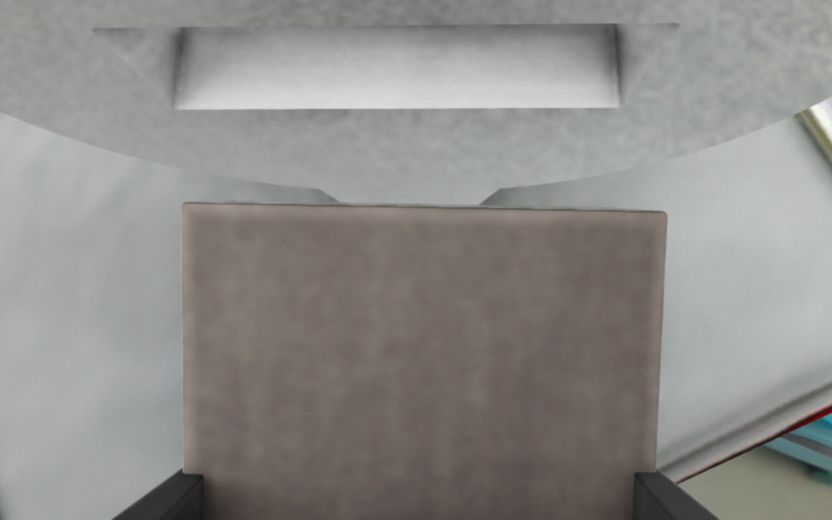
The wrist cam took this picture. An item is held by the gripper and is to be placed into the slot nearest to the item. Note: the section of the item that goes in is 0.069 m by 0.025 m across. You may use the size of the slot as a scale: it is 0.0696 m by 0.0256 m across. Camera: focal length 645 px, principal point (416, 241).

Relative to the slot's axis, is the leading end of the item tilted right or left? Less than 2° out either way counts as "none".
none

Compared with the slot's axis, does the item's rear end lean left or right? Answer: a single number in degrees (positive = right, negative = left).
0

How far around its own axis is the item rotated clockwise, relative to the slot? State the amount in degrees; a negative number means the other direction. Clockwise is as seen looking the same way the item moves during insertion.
1

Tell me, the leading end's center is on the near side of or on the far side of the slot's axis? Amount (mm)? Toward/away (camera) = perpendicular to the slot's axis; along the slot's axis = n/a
far side, 18 mm

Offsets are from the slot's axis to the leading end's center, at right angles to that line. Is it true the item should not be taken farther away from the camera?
Yes

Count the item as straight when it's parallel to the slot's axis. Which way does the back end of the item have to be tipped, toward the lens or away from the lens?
Toward the lens

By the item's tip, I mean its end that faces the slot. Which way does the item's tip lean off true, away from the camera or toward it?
Toward

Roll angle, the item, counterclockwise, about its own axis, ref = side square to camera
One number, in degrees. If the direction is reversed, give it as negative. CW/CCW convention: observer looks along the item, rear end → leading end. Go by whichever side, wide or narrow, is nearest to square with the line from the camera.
1
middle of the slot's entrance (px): (388, 72)
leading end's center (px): (423, 205)
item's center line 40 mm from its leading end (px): (418, 448)
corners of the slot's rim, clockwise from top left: (88, 27), (682, 22), (620, 107), (175, 109)
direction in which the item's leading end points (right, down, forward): [0.02, -1.00, -0.07]
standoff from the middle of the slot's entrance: 14 mm
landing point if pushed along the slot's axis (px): (424, 120)
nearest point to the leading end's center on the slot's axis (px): (387, 173)
